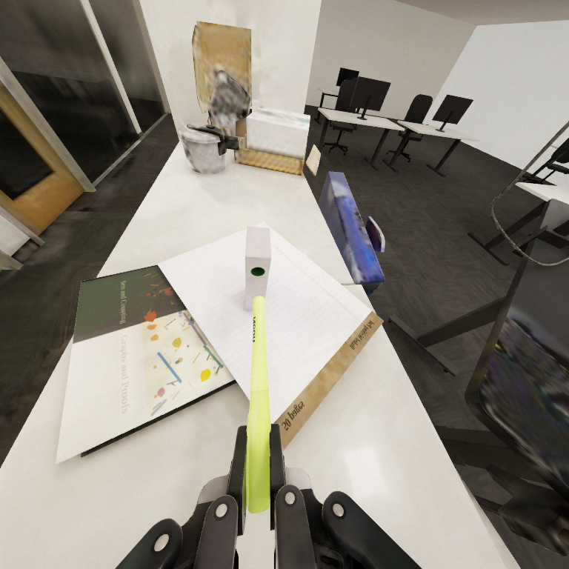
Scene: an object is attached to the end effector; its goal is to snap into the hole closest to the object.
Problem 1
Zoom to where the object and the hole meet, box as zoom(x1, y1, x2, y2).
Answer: zoom(220, 250, 330, 360)
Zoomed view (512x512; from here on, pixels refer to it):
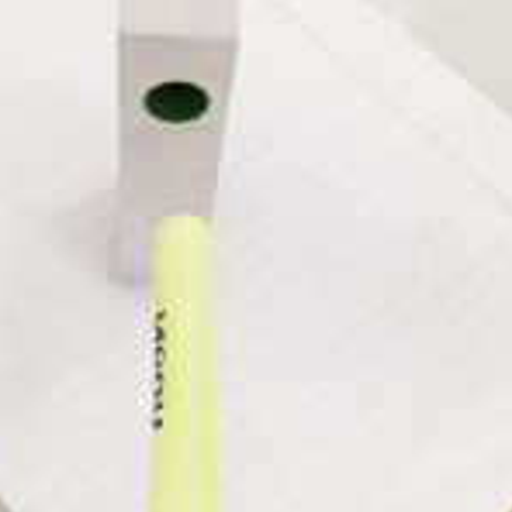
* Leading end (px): (181, 224)
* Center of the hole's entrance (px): (176, 102)
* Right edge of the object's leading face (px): (207, 224)
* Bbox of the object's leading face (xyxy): [156, 210, 207, 237]
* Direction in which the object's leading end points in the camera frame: [-0.08, -0.80, 0.59]
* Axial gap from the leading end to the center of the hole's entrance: 29.2 mm
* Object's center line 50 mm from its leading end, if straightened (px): (182, 477)
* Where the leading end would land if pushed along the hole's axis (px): (181, 114)
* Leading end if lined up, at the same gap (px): (176, 214)

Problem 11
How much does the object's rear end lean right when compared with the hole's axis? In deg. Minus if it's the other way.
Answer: 0

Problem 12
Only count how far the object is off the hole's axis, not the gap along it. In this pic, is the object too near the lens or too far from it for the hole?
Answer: Too far

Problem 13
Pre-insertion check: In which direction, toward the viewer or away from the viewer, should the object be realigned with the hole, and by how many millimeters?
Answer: Toward the viewer, 4.1 mm
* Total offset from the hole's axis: 4.2 mm
